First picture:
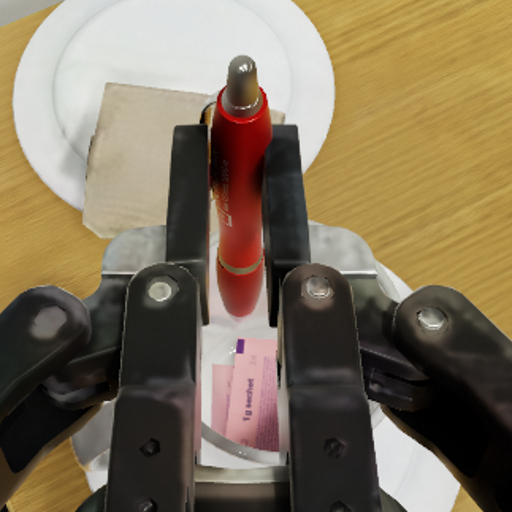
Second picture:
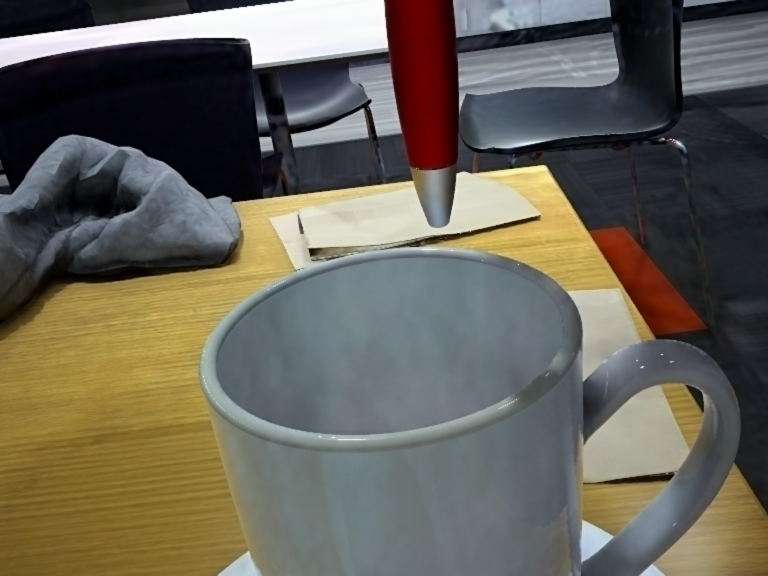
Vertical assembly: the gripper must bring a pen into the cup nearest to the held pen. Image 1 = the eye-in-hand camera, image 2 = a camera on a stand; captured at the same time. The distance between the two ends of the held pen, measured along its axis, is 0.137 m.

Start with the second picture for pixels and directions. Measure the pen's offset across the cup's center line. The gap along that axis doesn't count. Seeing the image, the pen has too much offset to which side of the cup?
The right
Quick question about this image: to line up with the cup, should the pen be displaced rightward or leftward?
It should be displaced leftward.
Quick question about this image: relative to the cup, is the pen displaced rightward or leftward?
It's displaced rightward.
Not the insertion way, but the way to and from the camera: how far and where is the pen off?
3.6 mm too close to the camera
